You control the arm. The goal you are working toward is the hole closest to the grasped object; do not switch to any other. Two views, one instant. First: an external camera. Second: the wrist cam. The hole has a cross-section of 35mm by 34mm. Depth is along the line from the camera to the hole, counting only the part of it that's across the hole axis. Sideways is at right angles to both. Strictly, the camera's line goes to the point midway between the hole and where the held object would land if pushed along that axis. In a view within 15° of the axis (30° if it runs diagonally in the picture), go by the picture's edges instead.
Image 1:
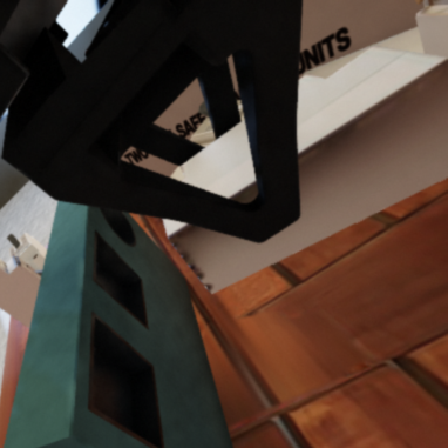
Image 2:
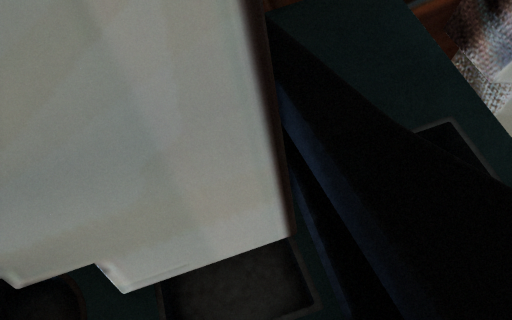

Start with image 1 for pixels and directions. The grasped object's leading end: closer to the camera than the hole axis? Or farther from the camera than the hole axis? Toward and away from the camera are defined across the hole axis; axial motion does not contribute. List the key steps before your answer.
Image 1: leading end at (181, 246), hole at (120, 278)
Image 2: leading end at (191, 192), hole at (224, 261)
Let g be the gap along the axis, d the offset away from image 1's camera, and s the offset downward in image 1
s ≈ 1.3 mm
In image 1 it looks 28.7 mm out along the axis: 0.93 g + 0.36 d = 28.7
In image 2 it looks -0.1 mm across the axis (right is positive): -0.74 d + 0.67 s = -0.1
Solving: g = 30.4 mm, d = 1.3 mm
=> farther
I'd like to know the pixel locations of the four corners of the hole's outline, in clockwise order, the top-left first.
(97, 233), (140, 278), (146, 327), (95, 280)
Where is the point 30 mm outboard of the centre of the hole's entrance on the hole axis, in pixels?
(179, 244)
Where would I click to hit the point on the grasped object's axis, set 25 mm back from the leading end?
(240, 211)
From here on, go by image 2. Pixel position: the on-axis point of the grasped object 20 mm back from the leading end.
(163, 131)
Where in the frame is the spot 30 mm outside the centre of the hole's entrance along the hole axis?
(195, 200)
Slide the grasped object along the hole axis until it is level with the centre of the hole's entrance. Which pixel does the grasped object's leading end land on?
(220, 256)
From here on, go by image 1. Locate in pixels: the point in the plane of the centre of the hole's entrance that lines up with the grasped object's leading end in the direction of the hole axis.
(123, 280)
